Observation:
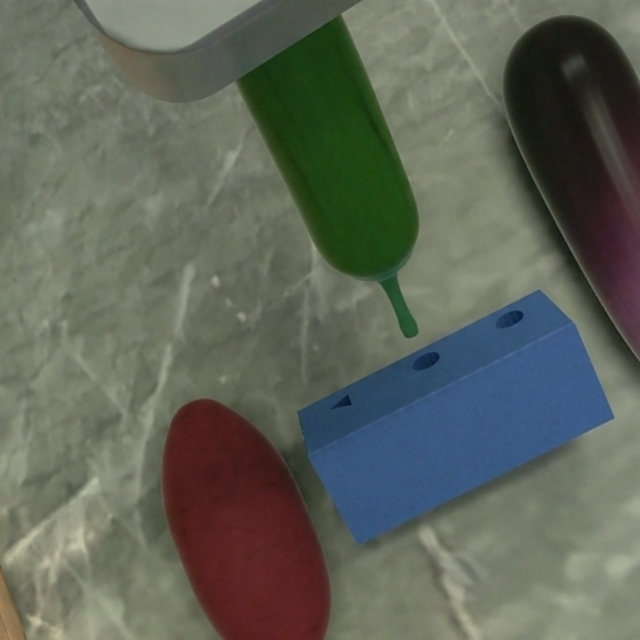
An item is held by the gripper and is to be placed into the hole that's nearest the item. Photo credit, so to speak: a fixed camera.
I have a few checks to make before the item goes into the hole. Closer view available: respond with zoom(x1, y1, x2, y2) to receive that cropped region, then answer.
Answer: zoom(340, 220, 520, 400)
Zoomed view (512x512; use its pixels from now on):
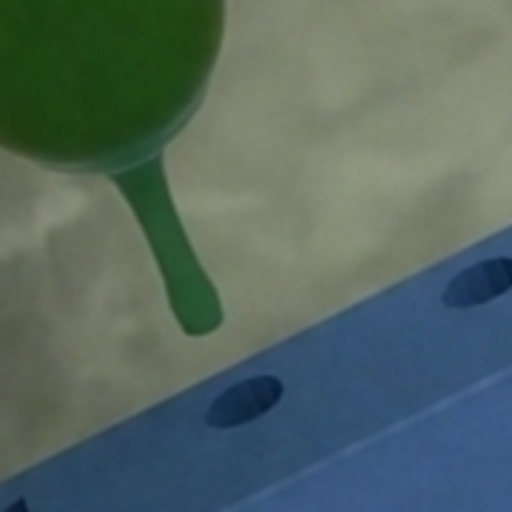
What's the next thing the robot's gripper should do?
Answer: Tilt the item's tail end 15.3 degrees to the far side, pivoting on its leading end. Shift the item 4.9 mm to the far side. Then push it straight in.
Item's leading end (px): (203, 322)
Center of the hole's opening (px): (244, 401)
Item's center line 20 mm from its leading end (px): (135, 168)
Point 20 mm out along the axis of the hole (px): (161, 233)
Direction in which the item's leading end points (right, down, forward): [0.37, 0.71, 0.60]
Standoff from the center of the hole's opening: 11.9 mm
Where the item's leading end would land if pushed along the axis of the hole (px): (252, 422)
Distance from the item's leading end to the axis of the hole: 4.9 mm
